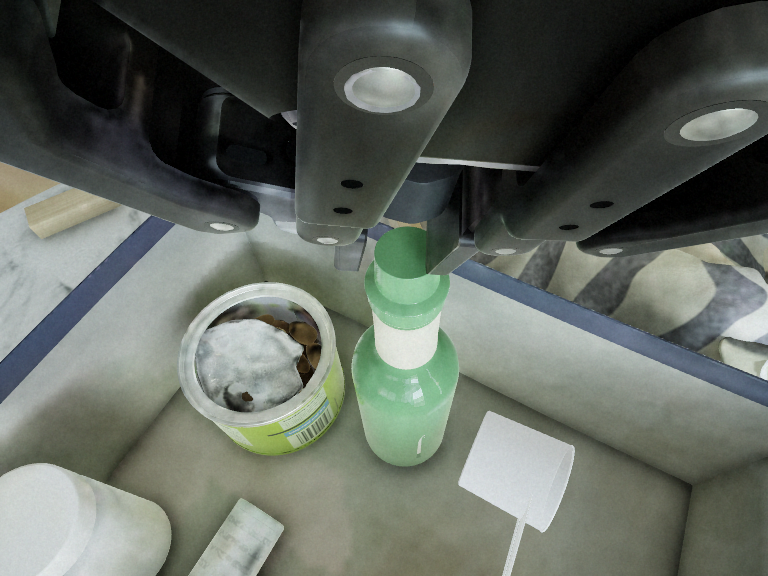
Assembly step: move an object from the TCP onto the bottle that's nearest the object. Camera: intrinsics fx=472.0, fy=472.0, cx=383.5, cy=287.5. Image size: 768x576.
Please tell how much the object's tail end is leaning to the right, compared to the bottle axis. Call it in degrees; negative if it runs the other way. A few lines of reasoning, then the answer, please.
Lower end at (406, 184)
10 mm back along its center line: (412, 156)
If it were straight, that would be at (406, 152)
The difference has a component of 6.1 px to the right
At about 4.51 px/mm, that's 6.1 / 4.51 = 1.4 mm
Its tail end leans asin(1.4 / 10) = 8° that way, so its lower end points to the left
=> 8
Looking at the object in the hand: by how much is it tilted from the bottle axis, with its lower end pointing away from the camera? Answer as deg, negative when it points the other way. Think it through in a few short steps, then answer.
Lower end at (406, 184)
10 mm back along its center line: (412, 156)
If it were straight, that would be at (406, 152)
The difference has a component of 4.1 px nearer to the camera
At about 3.08 px/mm, that's 4.1 / 3.08 = 1.3 mm
Its tail end leans asin(1.3 / 10) = 7° that way, so its lower end points further from the camera
=> 7
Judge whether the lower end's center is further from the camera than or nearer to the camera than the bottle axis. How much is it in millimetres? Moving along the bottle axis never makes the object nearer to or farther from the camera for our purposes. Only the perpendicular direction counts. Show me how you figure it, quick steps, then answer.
Lower end at (406, 184), bottle at (407, 251)
Gap along the axis ≈ 30.7 mm
Pushed straight on, it lands at (405, 260)
Its miss has a component of 9.4 px nearer to the camera
Scale that way ≈ 2.7 px/mm
Offset = 9.4 / 2.7 = 3.5 mm
=> 3.5 mm nearer
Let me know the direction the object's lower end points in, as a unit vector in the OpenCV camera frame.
[-0.10, 0.42, 0.90]
